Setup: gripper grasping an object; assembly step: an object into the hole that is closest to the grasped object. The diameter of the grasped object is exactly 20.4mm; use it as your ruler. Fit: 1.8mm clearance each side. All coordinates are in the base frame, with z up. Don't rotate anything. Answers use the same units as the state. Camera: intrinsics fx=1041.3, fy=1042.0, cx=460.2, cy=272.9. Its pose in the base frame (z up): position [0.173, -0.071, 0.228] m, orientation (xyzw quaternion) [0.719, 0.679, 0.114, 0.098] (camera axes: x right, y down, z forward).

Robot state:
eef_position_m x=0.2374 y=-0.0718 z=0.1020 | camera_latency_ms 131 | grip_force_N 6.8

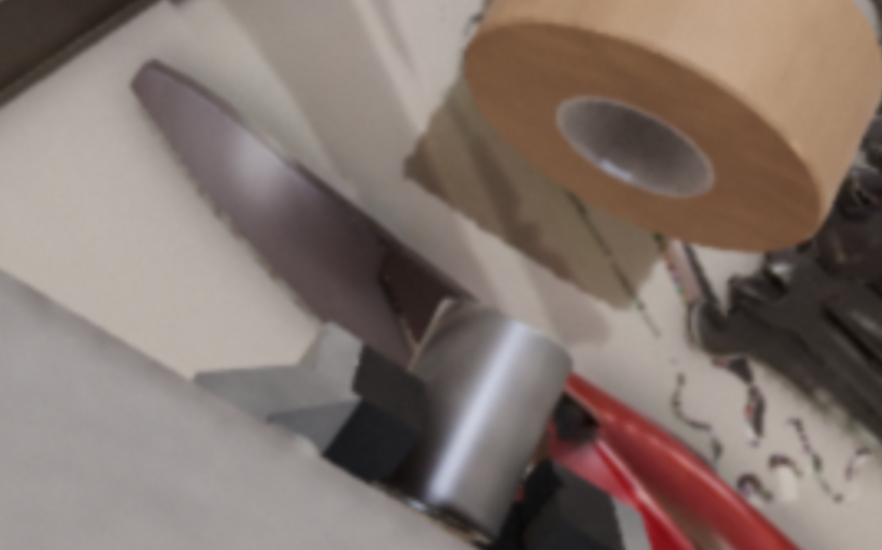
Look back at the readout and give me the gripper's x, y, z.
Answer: x=0.2374 y=-0.0718 z=0.1020
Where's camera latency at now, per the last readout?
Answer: 131 ms
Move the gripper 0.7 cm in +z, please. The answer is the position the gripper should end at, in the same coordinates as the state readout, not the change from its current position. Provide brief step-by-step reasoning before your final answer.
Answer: Now at x=0.2374 y=-0.0718 z=0.1020
Move by x=0.0000 y=0.0000 z=0.0070
x: 0.2374 + 0.0000 = 0.2374
y: -0.0718 + 0.0000 = -0.0718
z: 0.1020 + 0.0070 = 0.1090
Answer: x=0.2374 y=-0.0718 z=0.1090
